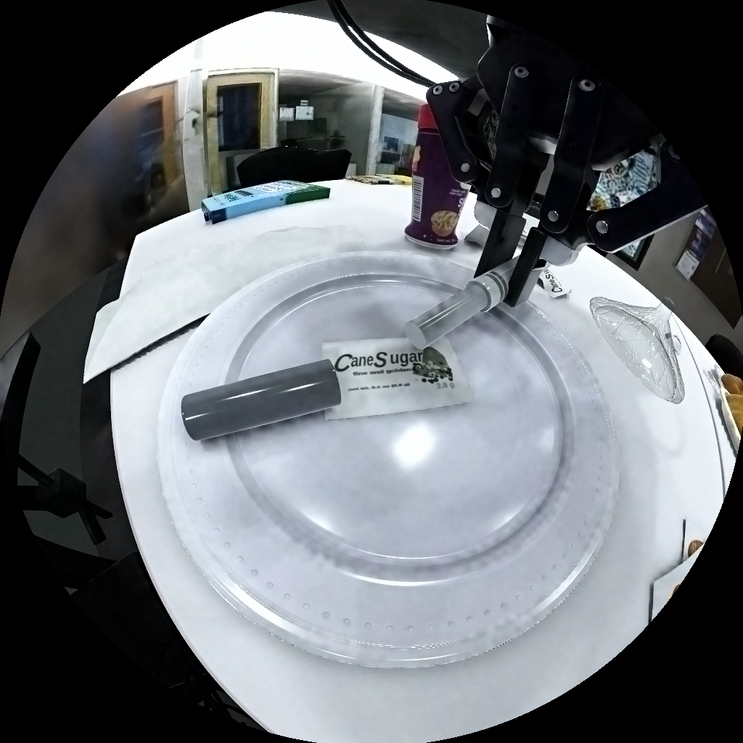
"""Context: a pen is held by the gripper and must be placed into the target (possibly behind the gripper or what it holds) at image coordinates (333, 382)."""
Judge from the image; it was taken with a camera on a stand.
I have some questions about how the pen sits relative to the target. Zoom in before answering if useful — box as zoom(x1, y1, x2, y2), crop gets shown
zoom(270, 220, 540, 490)
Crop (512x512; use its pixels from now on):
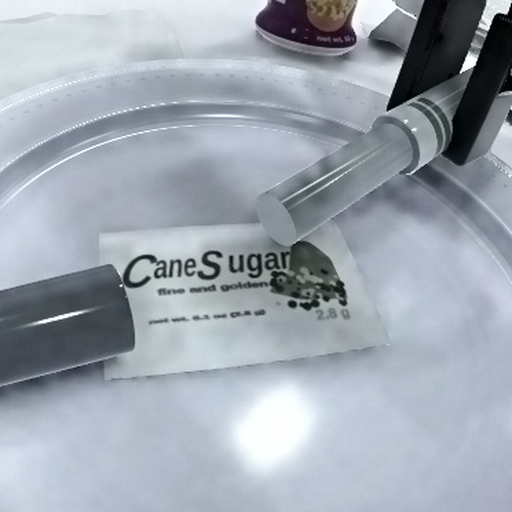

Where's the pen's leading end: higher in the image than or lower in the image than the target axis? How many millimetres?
Higher, 8.6 mm

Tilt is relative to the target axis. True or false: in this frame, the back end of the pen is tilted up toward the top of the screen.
True

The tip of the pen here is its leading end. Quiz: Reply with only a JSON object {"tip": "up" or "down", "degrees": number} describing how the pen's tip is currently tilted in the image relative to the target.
{"tip": "down", "degrees": 18}

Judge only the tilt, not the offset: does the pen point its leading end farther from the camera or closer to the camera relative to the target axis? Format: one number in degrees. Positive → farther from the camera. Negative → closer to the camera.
1

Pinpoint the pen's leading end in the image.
[275, 220]

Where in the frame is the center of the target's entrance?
[120, 307]

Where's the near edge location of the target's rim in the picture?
[130, 308]

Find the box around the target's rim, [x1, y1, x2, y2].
[107, 265, 134, 349]

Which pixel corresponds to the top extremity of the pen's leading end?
[260, 193]

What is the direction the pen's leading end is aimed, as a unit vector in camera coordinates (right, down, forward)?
[-0.80, 0.52, -0.29]

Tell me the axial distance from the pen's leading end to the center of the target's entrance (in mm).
30.9 mm

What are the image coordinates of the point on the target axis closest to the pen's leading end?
[283, 266]

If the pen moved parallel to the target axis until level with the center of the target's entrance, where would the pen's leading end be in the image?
[109, 255]

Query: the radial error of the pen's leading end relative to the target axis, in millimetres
8.6 mm
